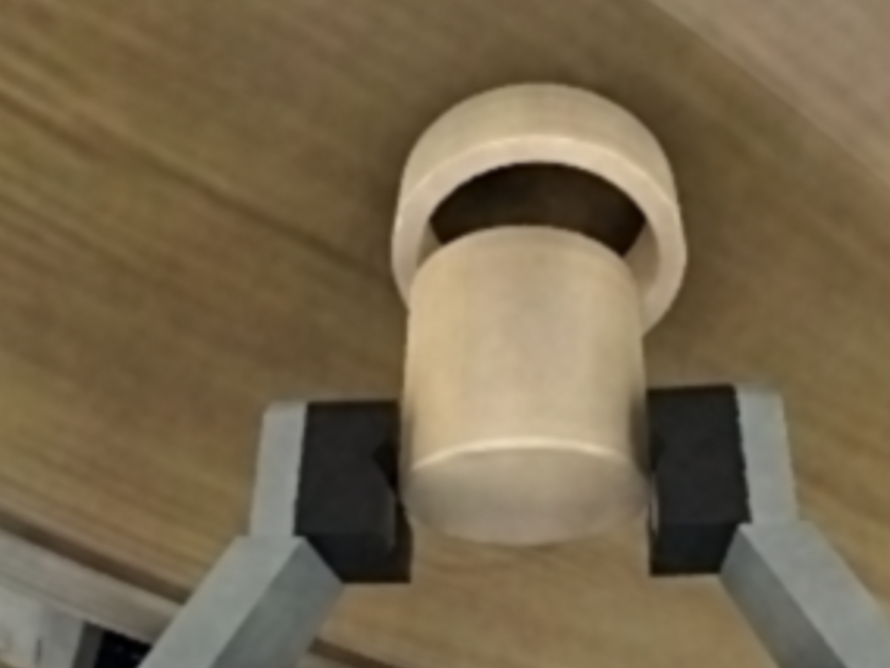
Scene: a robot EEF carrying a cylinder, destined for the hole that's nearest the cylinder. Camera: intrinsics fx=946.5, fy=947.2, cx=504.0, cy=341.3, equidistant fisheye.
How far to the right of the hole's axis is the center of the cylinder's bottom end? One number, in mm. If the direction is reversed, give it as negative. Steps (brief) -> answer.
Leading end at (523, 294), hole at (538, 264)
Gap along the axis ≈ 7.2 mm
Pushed straight in, it lands at (524, 260)
Its miss has a component of 13.9 px to the left
Scale that way ≈ 7.39 px/mm
Offset = 13.9 / 7.39 = 1.9 mm
Final answer: -1.9
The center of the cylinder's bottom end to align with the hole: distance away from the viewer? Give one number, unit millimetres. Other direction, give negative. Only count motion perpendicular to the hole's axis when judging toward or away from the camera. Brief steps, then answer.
Leading end at (523, 294), hole at (538, 264)
Gap along the axis ≈ 7.2 mm
Pushed straight in, it lands at (524, 260)
Its miss has a component of 4.7 px toward the viewer
Scale that way ≈ 5.74 px/mm
Offset = 4.7 / 5.74 = 0.8 mm
Final answer: 0.8
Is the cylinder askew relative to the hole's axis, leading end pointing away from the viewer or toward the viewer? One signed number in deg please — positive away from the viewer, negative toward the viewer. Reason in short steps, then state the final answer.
If it were straight, the cylinder would be seen about 41° from end-on
It's seen about 54° from end-on
Its tail end leans 54 - 41 = 13° away from the viewer, so its leading end points toward the viewer
Final answer: -13
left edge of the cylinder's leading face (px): (411, 295)
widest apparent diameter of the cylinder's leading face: 225 px
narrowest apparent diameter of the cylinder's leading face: 132 px
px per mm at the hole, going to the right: 7.4
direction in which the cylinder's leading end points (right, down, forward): [0.00, -0.84, 0.54]
